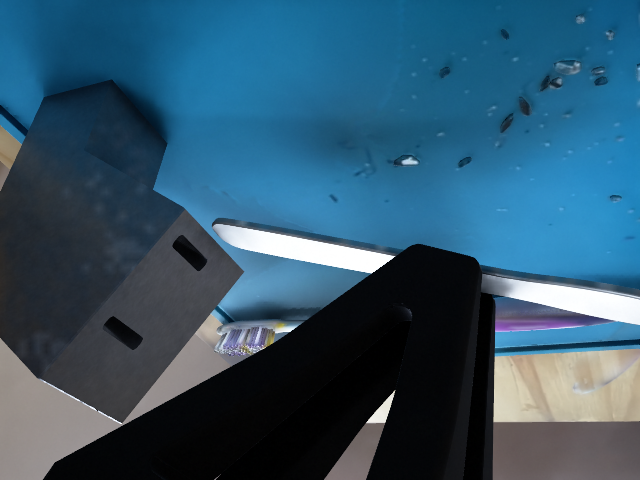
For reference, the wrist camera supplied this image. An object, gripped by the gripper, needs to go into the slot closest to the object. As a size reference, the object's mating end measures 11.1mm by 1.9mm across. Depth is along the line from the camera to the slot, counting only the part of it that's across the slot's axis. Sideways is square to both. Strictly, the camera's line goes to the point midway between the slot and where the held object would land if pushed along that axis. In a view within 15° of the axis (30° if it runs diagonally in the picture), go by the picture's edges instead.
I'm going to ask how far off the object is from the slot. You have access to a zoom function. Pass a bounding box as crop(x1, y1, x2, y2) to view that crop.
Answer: crop(140, 140, 350, 350)
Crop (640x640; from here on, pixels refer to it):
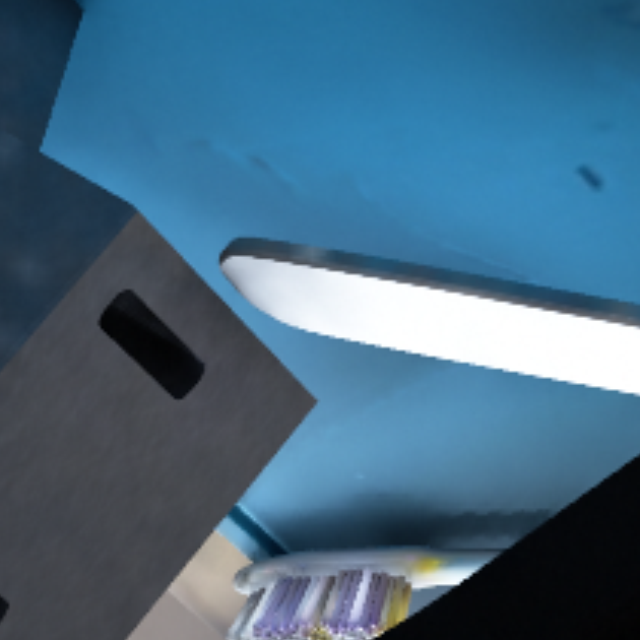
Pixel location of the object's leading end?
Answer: (232, 275)
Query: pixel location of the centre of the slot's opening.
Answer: (153, 345)
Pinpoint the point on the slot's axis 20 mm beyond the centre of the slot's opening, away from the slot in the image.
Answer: (306, 443)
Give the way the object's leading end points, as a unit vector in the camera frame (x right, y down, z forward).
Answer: [-0.79, -0.14, 0.59]
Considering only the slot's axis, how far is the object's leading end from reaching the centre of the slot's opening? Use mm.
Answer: 3.5 mm
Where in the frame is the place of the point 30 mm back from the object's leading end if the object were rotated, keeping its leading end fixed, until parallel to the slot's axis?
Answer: (483, 421)
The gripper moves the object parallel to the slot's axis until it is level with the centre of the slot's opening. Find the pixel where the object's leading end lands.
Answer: (206, 260)
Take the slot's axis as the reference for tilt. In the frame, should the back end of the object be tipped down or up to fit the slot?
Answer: down
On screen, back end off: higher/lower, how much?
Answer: Higher, 14°
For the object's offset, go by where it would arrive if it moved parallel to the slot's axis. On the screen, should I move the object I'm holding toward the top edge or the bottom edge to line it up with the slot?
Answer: bottom
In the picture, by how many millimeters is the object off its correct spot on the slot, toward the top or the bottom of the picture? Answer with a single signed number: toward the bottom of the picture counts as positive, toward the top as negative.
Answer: -8.2 mm
